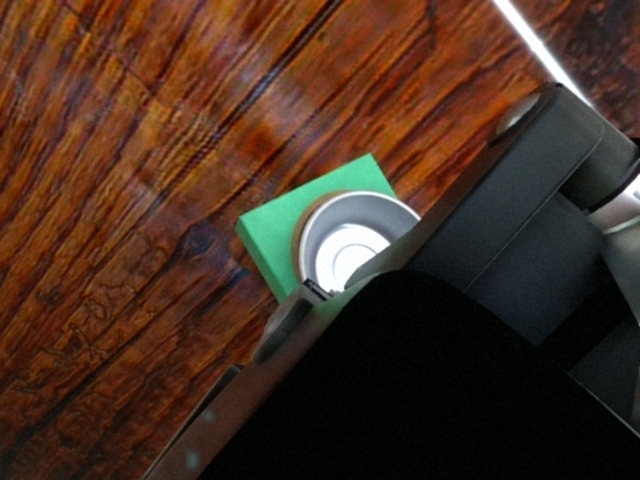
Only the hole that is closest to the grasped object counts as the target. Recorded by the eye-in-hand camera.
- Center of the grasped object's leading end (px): (359, 271)
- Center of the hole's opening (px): (355, 253)
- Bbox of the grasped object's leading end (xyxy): [310, 224, 403, 323]
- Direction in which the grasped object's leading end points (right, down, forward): [-0.29, 0.32, 0.90]
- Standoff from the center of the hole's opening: 4 mm
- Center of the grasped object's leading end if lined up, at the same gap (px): (358, 251)
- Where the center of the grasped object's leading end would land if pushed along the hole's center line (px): (355, 272)
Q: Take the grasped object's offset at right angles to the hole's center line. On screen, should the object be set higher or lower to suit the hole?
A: higher
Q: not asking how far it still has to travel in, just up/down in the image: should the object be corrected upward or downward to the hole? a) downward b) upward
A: b
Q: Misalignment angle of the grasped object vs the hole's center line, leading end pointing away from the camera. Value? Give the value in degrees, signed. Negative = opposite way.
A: 1
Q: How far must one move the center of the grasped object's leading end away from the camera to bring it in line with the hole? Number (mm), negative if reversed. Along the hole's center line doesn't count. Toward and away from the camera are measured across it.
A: 4
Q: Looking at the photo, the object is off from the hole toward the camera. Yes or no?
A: Yes
